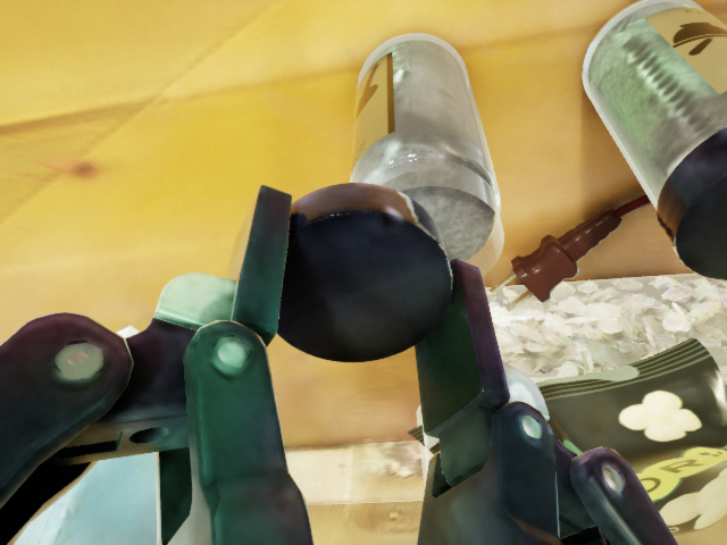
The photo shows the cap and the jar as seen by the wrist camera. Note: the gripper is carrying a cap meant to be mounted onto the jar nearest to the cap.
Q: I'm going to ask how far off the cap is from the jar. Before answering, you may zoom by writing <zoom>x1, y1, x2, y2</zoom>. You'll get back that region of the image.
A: <zoom>190, 20, 630, 460</zoom>
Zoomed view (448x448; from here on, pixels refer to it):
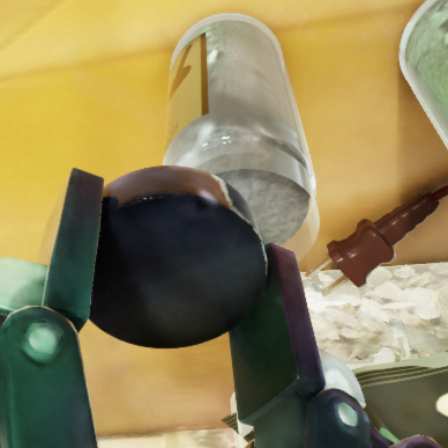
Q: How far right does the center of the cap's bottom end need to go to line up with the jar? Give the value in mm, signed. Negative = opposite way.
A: 18.5
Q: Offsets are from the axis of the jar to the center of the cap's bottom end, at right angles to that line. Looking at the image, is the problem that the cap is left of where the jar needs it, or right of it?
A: It's left of it.
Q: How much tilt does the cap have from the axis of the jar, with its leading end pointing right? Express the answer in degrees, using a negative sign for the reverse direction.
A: -5
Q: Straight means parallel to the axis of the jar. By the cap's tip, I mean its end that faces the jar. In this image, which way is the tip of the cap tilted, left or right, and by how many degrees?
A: Left, 5 degrees
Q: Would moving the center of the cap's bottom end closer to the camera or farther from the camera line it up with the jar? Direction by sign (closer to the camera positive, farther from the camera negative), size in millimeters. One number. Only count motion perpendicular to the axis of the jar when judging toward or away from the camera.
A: -2.6
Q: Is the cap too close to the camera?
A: Yes.
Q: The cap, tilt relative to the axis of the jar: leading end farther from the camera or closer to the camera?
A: farther
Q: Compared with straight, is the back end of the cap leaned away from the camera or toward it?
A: Toward the camera
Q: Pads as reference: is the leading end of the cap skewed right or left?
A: right
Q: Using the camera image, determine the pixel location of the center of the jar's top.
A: (239, 210)
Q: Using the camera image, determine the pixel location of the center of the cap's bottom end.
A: (167, 247)
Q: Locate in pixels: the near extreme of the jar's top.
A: (241, 152)
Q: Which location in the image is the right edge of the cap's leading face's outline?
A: (258, 241)
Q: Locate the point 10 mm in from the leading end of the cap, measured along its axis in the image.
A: (168, 273)
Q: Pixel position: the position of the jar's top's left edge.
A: (170, 212)
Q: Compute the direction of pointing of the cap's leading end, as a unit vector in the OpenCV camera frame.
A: [-0.05, -0.60, 0.80]
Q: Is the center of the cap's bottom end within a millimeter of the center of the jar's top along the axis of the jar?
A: no
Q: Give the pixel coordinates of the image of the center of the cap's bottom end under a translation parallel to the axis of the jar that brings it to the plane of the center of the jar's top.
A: (169, 204)
